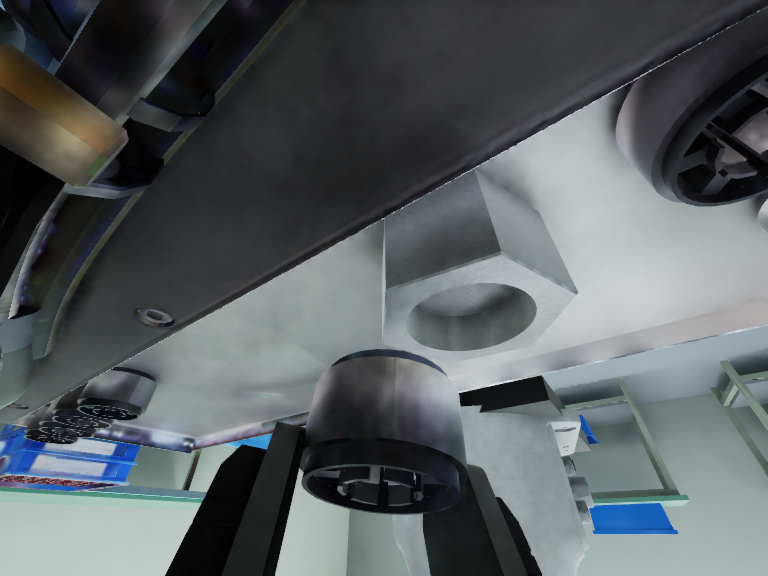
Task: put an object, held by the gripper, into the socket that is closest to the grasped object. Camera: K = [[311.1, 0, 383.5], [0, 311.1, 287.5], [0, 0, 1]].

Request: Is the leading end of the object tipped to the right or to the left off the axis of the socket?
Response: Right
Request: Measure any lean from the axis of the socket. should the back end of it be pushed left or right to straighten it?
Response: right
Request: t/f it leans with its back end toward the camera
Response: true
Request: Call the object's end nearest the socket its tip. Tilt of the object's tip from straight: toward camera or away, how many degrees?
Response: Away, 11°
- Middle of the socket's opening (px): (469, 322)
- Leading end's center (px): (387, 386)
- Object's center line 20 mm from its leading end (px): (381, 471)
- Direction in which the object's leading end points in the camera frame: [0.08, -0.67, 0.74]
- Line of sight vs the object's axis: 60°
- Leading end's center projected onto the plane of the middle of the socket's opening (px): (387, 323)
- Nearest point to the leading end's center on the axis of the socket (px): (482, 386)
